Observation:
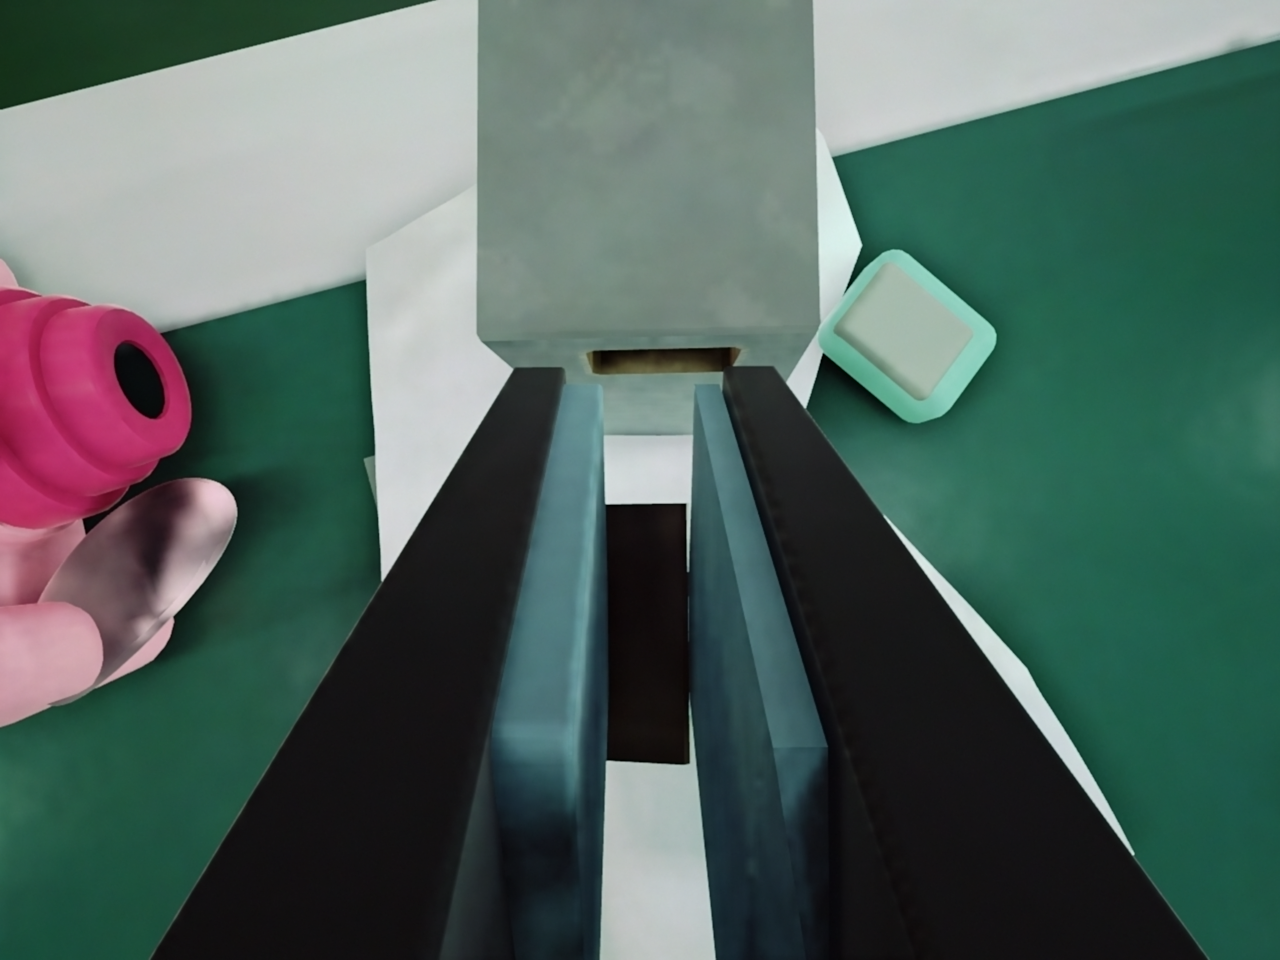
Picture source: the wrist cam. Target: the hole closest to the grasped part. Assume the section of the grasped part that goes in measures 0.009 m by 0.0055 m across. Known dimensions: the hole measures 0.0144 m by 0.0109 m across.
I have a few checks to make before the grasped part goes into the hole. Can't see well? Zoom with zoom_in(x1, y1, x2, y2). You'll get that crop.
zoom_in(270, 210, 910, 850)
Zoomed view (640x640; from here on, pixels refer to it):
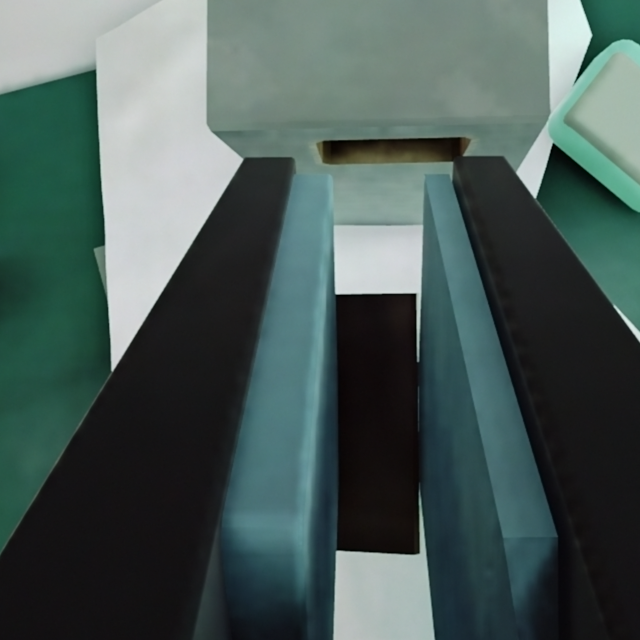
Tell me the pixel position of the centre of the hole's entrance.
(392,152)
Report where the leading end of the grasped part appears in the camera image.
(371,293)
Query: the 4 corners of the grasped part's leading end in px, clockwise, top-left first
(318,293), (415,292), (422,292), (332,294)
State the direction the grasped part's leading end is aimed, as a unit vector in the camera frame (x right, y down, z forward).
[-0.01, -1.00, 0.04]
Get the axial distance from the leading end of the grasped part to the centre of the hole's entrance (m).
0.0133 m
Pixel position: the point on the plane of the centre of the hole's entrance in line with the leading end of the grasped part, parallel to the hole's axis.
(370,151)
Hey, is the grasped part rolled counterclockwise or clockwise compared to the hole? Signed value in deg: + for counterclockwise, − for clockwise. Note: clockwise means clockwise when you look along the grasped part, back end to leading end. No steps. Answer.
7
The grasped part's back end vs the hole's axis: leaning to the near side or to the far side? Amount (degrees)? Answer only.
far side, 1°
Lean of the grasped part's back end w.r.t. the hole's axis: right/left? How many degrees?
0°
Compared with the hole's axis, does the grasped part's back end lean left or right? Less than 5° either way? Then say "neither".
neither
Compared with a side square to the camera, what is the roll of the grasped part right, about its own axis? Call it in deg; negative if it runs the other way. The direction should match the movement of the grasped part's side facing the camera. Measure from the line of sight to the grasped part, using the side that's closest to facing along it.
-11
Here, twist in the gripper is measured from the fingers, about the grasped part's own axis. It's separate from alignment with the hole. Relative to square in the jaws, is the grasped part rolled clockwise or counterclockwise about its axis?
counterclockwise
